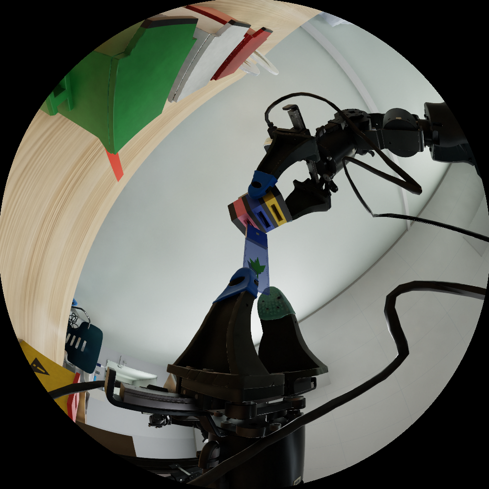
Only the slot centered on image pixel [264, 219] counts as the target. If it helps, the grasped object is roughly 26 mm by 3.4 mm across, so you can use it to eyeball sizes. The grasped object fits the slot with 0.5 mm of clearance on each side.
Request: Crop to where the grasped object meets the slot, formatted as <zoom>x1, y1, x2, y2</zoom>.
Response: <zoom>210, 190, 310, 290</zoom>
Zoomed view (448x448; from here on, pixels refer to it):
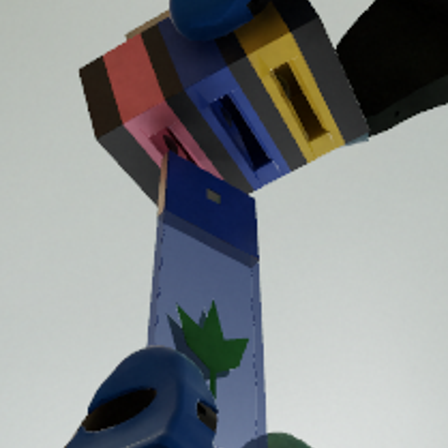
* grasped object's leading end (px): (209, 178)
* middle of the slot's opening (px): (242, 134)
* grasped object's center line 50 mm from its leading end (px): (208, 336)
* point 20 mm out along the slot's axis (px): (268, 193)
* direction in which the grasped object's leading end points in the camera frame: [0.06, -0.68, 0.73]
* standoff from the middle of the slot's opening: 5.5 mm
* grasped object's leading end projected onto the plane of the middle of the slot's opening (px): (203, 163)

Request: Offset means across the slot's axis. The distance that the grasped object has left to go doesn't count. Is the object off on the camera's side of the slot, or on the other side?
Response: the other side

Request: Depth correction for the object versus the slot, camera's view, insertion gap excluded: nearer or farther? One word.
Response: nearer

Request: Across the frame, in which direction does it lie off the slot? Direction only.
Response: left

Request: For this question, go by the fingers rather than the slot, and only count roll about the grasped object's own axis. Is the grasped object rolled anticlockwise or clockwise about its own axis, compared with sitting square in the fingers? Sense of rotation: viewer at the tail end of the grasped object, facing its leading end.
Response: anticlockwise

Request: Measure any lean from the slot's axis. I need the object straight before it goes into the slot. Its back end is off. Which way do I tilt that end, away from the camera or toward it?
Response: Away from the camera.

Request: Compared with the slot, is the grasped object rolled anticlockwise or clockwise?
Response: anticlockwise

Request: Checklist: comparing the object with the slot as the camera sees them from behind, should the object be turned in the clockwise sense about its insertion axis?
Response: Yes

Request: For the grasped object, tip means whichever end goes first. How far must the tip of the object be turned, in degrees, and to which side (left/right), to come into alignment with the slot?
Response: 12 degrees, left
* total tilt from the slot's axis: 18°
